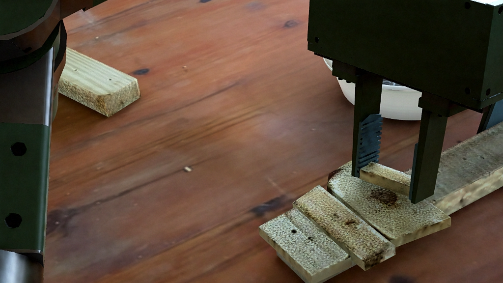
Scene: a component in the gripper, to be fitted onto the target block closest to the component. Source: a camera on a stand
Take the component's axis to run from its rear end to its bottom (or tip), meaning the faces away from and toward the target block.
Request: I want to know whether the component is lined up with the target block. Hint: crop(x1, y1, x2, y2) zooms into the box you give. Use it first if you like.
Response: crop(270, 53, 500, 283)
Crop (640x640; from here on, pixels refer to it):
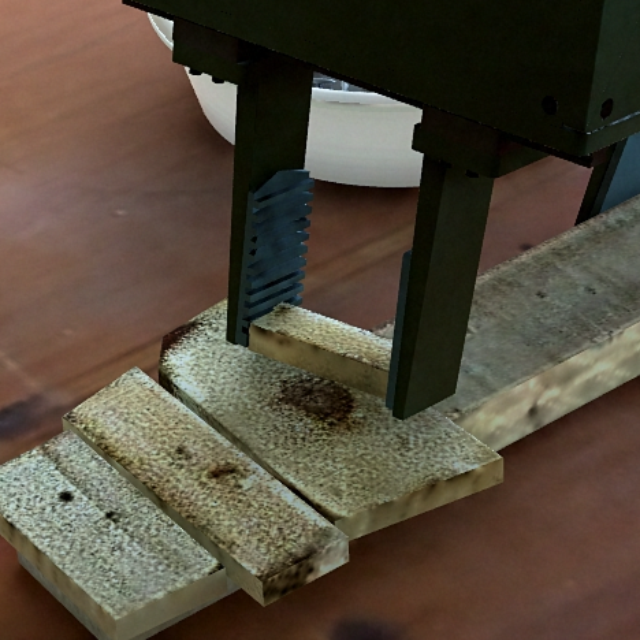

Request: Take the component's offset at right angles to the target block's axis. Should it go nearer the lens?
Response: Yes

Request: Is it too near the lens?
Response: No

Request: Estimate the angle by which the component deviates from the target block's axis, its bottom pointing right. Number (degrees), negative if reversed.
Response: -6

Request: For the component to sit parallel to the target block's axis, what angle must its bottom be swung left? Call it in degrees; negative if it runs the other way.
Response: -6

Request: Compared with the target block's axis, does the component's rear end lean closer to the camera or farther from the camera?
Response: farther
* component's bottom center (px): (340, 366)

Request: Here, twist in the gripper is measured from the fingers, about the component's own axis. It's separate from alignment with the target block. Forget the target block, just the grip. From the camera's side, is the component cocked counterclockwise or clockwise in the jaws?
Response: counterclockwise
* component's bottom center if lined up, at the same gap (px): (303, 381)
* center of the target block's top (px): (304, 397)
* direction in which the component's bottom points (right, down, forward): [0.00, 0.89, 0.46]
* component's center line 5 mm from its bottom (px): (341, 350)
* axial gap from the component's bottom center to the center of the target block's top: 5.5 mm
